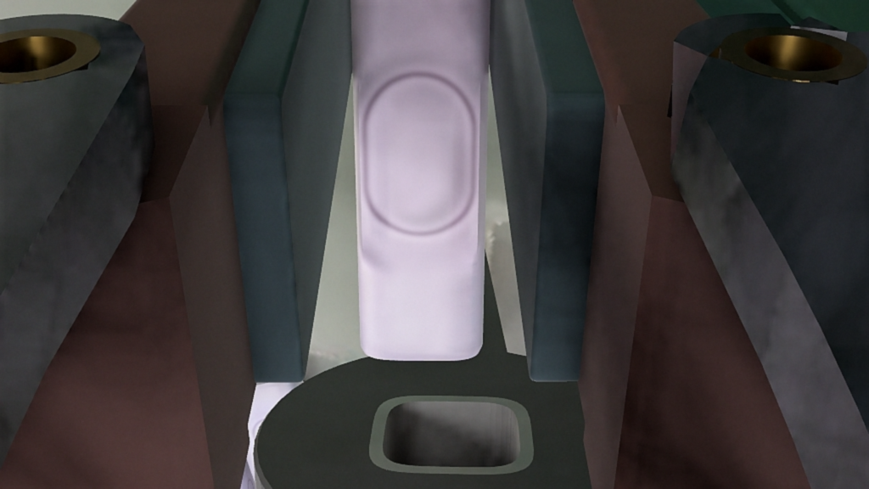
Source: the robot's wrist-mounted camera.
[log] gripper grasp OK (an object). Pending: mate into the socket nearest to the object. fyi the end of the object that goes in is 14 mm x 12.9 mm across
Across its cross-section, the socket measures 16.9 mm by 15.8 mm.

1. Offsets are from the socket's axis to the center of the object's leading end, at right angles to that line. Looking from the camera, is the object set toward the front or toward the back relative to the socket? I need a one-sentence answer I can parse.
It is set toward the front.
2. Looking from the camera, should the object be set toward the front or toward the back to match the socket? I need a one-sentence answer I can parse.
It should be set toward the back.
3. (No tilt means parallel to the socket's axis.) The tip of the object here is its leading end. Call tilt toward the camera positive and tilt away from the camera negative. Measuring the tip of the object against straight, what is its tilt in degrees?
-2°
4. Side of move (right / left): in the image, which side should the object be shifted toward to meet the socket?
Right
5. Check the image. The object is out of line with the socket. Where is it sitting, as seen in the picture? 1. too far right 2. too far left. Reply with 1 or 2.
2
